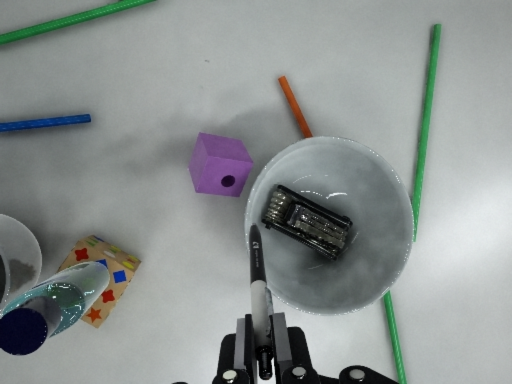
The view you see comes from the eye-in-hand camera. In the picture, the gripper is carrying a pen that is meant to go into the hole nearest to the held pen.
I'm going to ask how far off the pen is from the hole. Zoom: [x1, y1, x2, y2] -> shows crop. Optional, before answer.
[200, 150, 330, 280]
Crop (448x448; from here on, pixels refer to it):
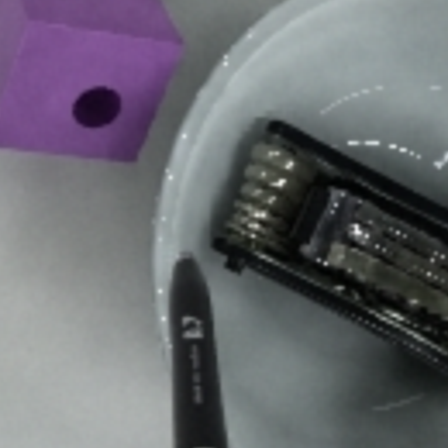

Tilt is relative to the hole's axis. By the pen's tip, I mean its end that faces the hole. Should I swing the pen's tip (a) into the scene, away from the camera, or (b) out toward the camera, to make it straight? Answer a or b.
b

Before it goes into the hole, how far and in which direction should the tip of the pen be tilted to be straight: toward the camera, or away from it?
22° toward the camera

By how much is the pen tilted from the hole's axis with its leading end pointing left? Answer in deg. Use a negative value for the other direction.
-9

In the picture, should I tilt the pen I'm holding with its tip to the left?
Yes

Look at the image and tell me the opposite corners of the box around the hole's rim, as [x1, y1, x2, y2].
[72, 87, 121, 128]

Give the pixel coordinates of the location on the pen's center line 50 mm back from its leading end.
[195, 381]

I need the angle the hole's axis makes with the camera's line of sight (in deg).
39°

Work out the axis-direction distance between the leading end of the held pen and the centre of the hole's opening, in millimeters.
57 mm

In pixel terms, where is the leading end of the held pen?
[185, 256]

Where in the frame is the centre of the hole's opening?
[97, 107]

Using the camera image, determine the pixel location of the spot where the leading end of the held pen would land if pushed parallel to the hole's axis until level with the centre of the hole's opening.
[117, 102]

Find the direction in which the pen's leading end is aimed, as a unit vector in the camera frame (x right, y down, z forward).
[-0.04, -0.36, 0.93]
